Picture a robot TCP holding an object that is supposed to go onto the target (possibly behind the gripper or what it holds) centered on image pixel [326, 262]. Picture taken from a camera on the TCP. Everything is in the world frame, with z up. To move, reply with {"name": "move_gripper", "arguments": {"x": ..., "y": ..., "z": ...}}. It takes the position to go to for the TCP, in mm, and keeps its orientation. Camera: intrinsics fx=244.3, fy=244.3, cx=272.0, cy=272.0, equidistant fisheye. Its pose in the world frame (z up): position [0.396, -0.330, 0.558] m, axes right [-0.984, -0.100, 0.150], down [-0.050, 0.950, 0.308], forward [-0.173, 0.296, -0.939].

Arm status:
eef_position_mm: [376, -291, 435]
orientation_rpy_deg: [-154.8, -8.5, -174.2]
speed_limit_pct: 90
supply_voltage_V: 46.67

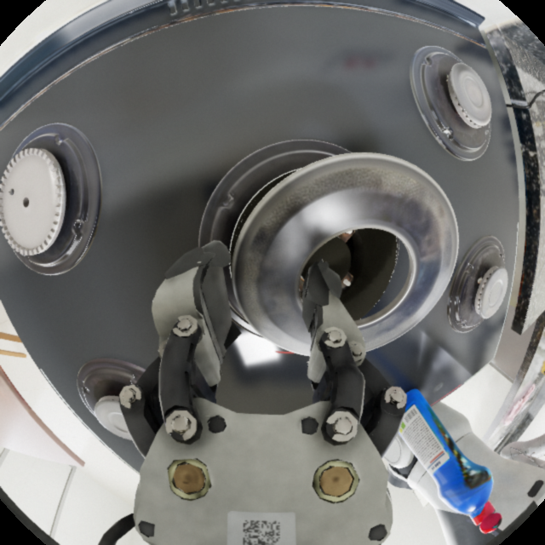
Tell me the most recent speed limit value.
90%

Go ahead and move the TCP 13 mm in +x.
{"name": "move_gripper", "arguments": {"x": 389, "y": -291, "z": 435}}

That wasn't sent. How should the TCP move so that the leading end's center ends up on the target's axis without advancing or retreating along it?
{"name": "move_gripper", "arguments": {"x": 378, "y": -289, "z": 435}}
